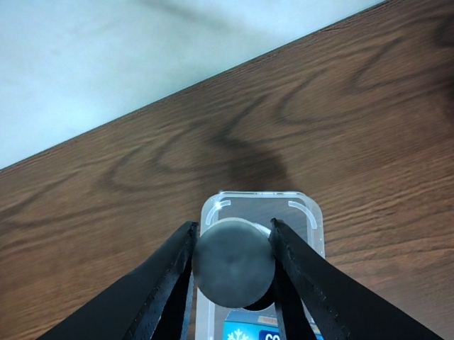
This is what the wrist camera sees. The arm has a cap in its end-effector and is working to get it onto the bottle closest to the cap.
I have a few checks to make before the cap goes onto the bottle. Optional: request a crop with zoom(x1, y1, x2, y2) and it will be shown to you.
zoom(120, 130, 330, 340)
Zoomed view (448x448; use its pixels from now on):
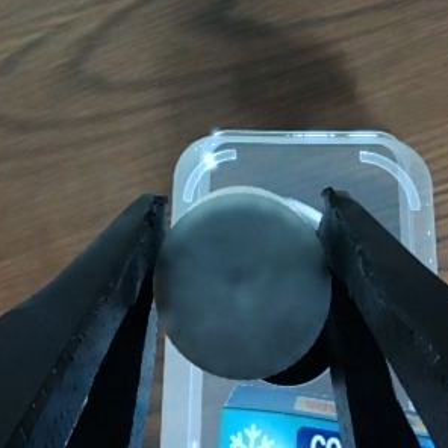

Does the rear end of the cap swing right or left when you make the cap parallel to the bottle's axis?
Left

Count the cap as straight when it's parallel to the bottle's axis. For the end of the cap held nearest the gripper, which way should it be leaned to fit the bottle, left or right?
left

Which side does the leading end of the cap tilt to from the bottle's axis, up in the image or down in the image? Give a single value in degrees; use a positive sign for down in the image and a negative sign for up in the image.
-2

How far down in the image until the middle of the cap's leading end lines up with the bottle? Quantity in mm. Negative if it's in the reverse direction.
+12

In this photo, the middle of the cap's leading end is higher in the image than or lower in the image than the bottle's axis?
Higher

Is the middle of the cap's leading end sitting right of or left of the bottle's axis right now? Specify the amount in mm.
Left, 7 mm

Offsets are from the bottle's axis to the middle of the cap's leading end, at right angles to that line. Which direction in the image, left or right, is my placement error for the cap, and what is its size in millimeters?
Left, 7 mm
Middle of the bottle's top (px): [282, 321]
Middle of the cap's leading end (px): [241, 265]
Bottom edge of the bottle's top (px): [283, 389]
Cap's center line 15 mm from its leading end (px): [241, 285]
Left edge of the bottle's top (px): [221, 318]
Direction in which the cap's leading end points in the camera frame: [0.03, 0.15, 0.99]
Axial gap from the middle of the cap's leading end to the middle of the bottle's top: 7 mm
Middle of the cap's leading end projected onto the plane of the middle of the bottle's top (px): [246, 259]
